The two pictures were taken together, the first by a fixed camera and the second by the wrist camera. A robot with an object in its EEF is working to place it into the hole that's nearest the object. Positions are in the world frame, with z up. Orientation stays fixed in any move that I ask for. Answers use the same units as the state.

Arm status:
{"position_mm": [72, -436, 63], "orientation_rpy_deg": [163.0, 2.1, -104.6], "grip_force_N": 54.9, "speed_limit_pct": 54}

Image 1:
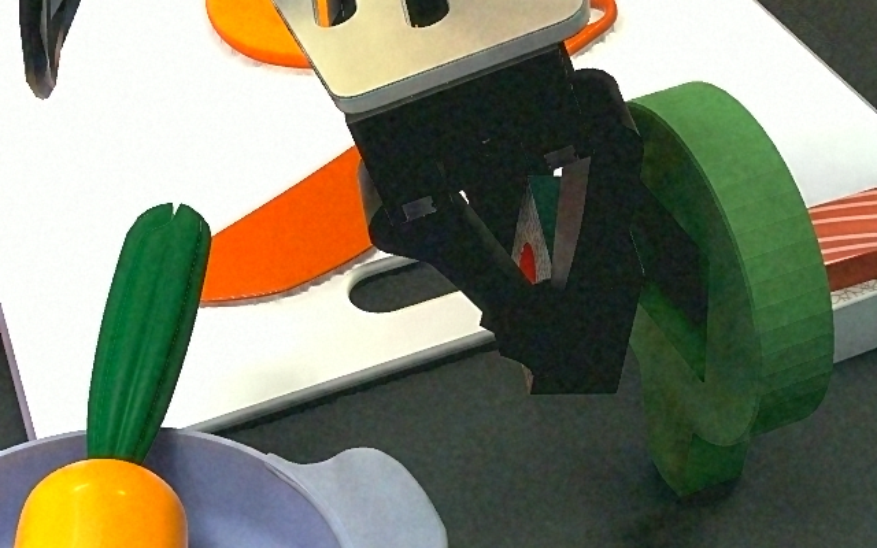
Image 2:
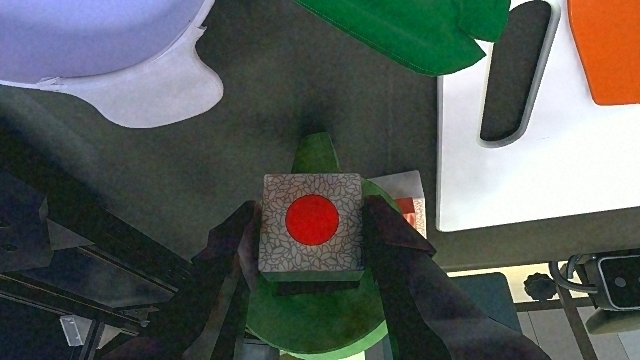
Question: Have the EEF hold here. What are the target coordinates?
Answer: [72, -436, 63]
